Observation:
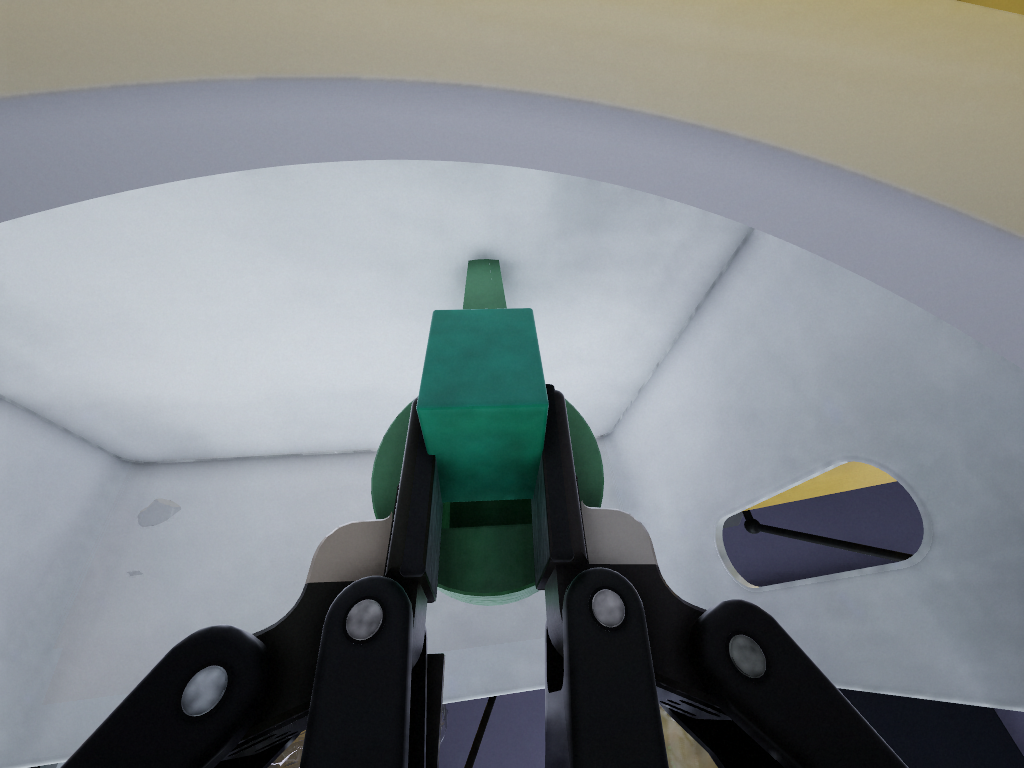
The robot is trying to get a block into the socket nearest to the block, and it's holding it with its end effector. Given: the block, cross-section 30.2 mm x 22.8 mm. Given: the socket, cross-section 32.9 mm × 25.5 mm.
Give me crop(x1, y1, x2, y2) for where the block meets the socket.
crop(320, 360, 600, 640)
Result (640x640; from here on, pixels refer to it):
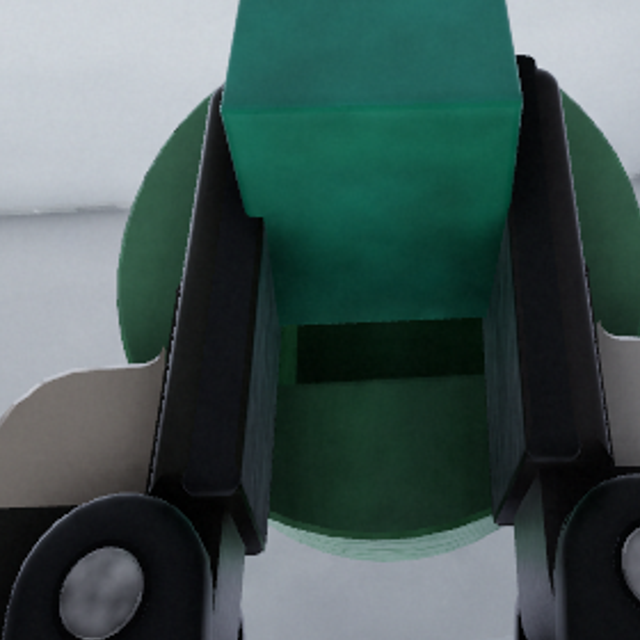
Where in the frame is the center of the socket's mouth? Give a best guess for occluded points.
[385, 238]
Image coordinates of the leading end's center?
[384, 201]
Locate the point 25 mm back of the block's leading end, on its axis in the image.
[376, 40]
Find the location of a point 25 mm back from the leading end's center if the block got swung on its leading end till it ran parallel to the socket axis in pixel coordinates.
[374, 84]
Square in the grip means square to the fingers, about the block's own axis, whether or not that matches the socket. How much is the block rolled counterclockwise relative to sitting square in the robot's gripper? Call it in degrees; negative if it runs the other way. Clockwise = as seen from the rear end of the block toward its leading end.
+1
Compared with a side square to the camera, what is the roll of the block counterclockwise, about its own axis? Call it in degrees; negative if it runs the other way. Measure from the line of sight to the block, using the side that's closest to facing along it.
-2
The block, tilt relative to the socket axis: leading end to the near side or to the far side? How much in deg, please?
near side, 12 degrees
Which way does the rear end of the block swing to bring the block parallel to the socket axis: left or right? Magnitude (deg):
left, 1 degree
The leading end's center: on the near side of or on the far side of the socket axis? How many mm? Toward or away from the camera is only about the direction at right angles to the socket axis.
far side, 0.8 mm
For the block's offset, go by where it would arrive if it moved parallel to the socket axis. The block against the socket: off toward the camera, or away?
away
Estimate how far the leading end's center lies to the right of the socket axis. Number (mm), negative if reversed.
+0.3
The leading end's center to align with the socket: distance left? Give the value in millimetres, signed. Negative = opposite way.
+0.3
